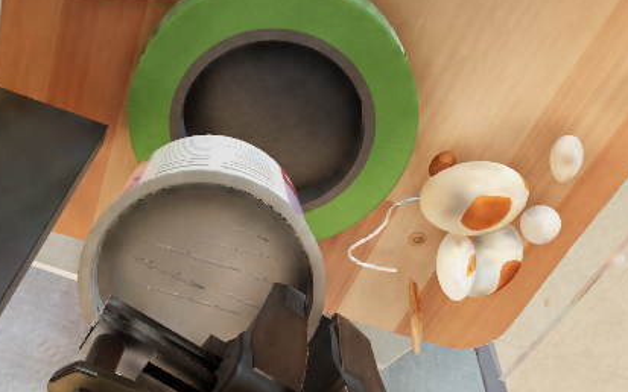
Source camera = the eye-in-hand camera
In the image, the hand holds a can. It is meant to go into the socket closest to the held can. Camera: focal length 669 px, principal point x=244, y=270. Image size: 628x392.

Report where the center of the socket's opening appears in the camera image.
x=271, y=132
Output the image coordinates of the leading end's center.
x=210, y=228
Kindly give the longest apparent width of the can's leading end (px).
186
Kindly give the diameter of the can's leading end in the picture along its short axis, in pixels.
176
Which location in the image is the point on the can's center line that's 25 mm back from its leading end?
x=207, y=253
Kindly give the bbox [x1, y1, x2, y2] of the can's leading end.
[117, 134, 302, 312]
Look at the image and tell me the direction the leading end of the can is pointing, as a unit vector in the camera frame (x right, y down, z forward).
[-0.01, -0.37, 0.93]
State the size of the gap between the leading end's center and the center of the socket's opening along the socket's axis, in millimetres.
33.7
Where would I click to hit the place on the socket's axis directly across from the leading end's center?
x=270, y=180
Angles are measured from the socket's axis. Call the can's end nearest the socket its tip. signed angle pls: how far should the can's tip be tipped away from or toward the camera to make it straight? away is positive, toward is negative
-17°
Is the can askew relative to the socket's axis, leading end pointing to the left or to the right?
left
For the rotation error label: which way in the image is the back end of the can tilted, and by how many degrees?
Right, 2°
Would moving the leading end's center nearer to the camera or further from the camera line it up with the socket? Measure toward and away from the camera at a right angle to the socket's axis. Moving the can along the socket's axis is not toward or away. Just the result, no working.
nearer
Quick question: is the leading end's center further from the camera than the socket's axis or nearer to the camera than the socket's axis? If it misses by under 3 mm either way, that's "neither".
further
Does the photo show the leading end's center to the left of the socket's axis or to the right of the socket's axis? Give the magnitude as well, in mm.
18.2 mm left
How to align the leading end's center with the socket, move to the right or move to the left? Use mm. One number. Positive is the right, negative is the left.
18.2
